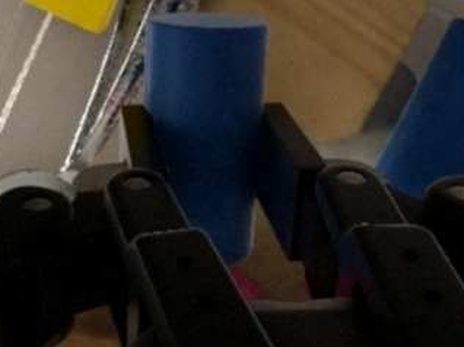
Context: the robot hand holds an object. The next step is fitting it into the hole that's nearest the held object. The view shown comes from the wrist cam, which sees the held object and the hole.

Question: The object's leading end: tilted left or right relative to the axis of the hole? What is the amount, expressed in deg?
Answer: 0°
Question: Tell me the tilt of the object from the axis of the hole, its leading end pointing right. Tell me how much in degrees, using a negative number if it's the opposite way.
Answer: 0
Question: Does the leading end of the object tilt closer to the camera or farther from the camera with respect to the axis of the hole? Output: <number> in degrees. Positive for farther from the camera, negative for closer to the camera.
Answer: 1
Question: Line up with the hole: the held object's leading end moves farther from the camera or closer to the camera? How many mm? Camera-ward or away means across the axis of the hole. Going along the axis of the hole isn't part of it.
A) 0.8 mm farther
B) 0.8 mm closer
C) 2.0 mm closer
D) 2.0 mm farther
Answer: C
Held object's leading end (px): (194, 243)
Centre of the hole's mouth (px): (191, 289)
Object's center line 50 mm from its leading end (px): (205, 51)
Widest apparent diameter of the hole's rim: 118 px
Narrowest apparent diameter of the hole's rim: 58 px
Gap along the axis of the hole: 11.9 mm
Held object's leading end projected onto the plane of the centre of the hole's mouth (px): (192, 286)
